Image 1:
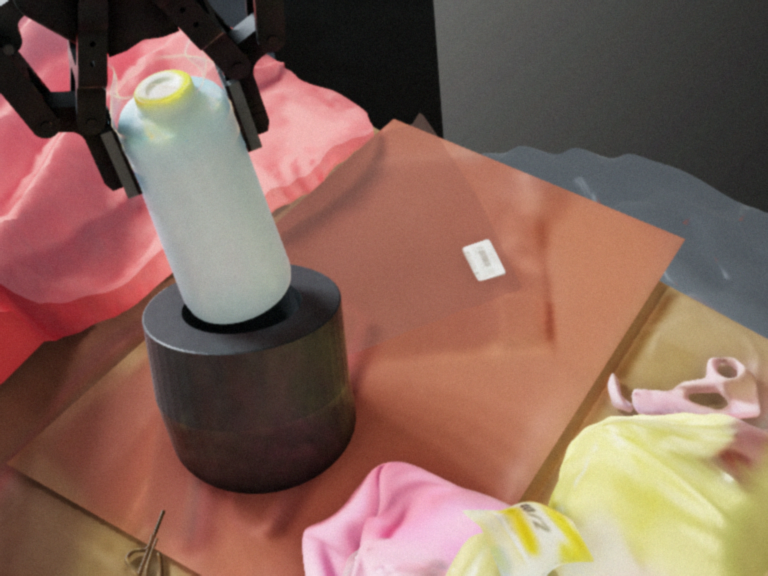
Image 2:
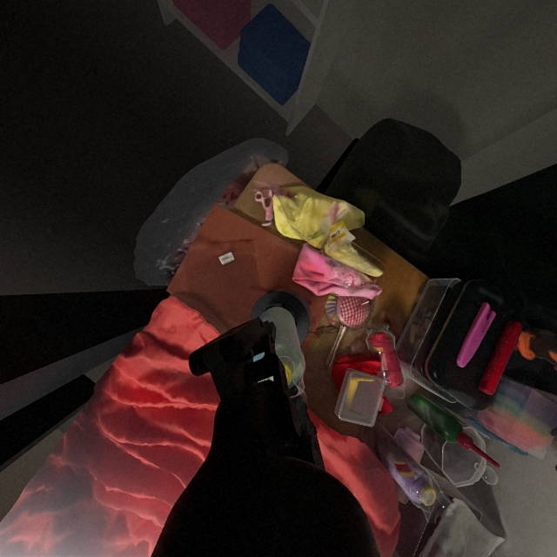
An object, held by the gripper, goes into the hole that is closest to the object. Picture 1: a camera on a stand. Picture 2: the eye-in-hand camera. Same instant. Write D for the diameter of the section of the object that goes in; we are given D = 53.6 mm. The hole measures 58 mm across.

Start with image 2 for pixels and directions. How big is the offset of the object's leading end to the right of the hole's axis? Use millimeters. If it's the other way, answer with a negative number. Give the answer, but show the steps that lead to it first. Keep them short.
Leading end at (276, 323), hole at (278, 321)
Gap along the axis ≈ 8.9 mm
Pushed straight in, it lands at (278, 321)
Its miss has a component of 0.0 px left
Scale that way ≈ 0.61 px/mm
Offset = 0.0 / 0.61 = 0.0 mm
Answer: 0.0
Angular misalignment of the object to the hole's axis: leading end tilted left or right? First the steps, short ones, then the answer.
Leading end at (276, 323)
50 mm back along its center line: (276, 338)
If it were straight, that would be at (265, 334)
The difference has a component of 10.5 px right
At about 0.77 px/mm, that's 10.5 / 0.77 = 13.6 mm
Its rear end leans asin(13.6 / 50) = 16° that way, so its leading end points left
Answer: Left
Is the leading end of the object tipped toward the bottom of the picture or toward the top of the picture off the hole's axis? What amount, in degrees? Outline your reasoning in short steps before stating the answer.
Leading end at (276, 323)
50 mm back along its center line: (276, 338)
If it were straight, that would be at (265, 334)
The difference has a component of 4.0 px toward the bottom of the picture
At about 0.8 px/mm, that's 4.0 / 0.8 = 5.0 mm
Its rear end leans asin(5.0 / 50) = 6° that way, so its leading end points toward the top of the picture
Answer: Up, 6°
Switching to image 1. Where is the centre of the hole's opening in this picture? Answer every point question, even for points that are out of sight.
(241, 305)
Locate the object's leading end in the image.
(239, 288)
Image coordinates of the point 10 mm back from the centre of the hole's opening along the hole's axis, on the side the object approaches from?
(239, 286)
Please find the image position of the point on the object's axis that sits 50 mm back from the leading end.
(209, 209)
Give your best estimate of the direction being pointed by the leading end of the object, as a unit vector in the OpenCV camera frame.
[0.22, 0.73, 0.65]
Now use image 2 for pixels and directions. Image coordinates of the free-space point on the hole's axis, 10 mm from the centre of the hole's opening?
(276, 323)
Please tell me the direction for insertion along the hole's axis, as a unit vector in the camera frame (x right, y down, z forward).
[0.27, -0.02, 0.96]
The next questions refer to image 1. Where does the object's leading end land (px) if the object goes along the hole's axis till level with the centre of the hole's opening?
(241, 305)
